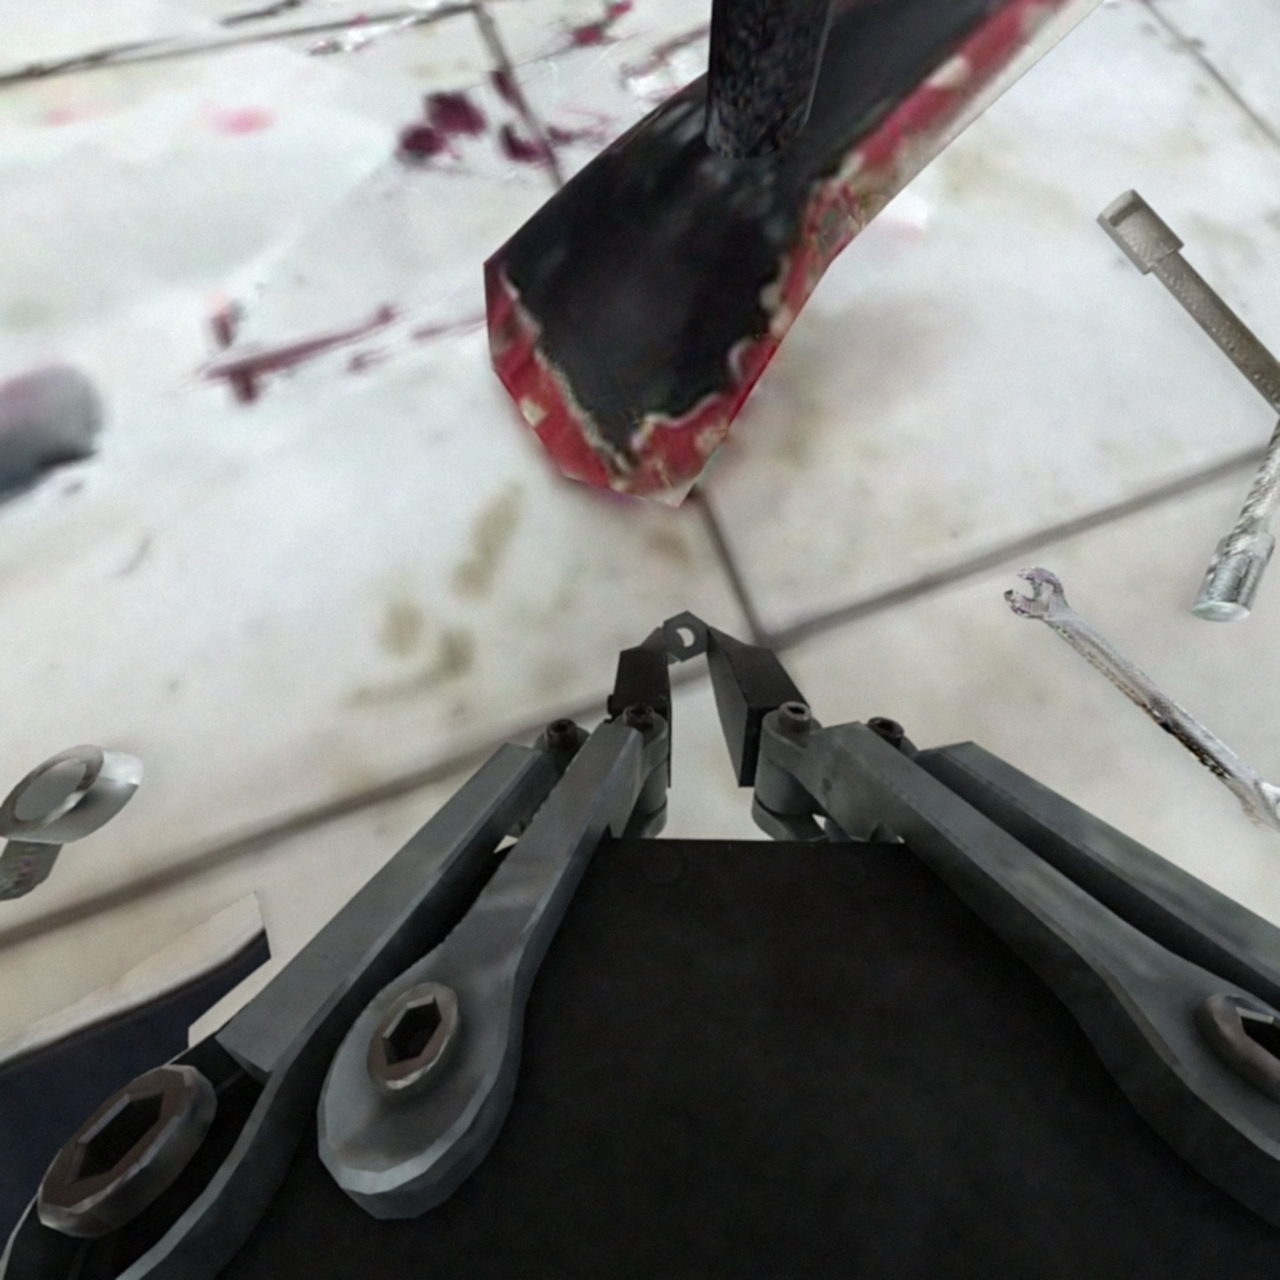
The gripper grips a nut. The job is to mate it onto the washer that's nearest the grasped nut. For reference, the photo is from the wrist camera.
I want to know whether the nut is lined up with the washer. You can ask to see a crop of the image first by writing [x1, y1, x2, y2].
[640, 580, 750, 690]
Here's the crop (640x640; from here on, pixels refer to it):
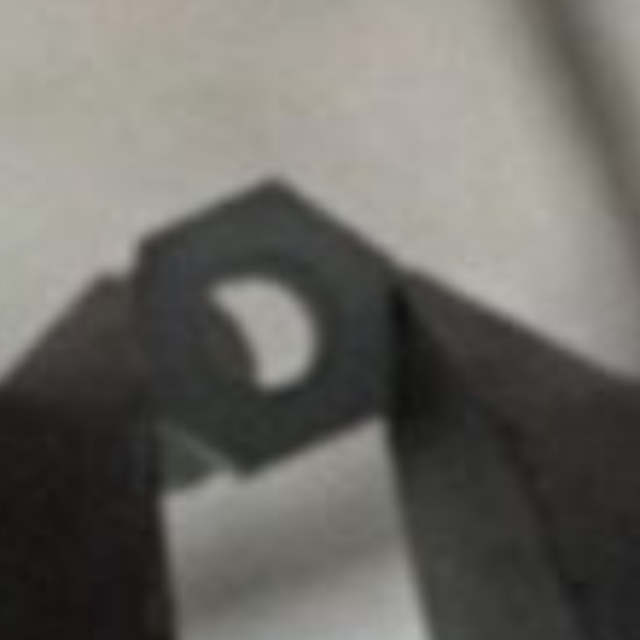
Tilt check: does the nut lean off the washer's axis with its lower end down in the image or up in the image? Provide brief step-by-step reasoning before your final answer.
Lower end at (252, 340)
10 mm back along its center line: (267, 318)
If it were straight, that would be at (278, 303)
The difference has a component of 14.9 px down in the image
At about 17.63 px/mm, that's 14.9 / 17.63 = 0.8 mm
Its back end leans asin(0.8 / 10) = 5° that way, so its lower end points up in the image
Final answer: Up
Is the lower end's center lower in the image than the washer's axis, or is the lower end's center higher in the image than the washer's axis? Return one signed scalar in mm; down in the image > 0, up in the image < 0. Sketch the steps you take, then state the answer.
Lower end at (252, 340), washer at (150, 383)
Gap along the axis ≈ 25.3 mm
Pushed straight on, it lands at (200, 412)
Its miss has a component of 29.2 px down in the image
Scale that way ≈ 13.84 px/mm
Offset = 29.2 / 13.84 = 2.1 mm
Final answer: 2.1
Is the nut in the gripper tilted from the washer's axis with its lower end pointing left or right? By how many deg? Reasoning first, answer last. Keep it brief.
Lower end at (252, 340)
10 mm back along its center line: (267, 318)
If it were straight, that would be at (278, 303)
The difference has a component of 11.3 px left
At about 17.96 px/mm, that's 11.3 / 17.96 = 0.6 mm
Its back end leans asin(0.6 / 10) = 3° that way, so its lower end points right
Final answer: Right, 3 degrees
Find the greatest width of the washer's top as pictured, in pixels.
224 px
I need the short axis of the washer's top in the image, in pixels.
217 px
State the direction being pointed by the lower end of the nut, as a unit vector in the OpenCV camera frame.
[0.03, 0.12, 0.99]
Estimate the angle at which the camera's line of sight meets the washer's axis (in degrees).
12 degrees
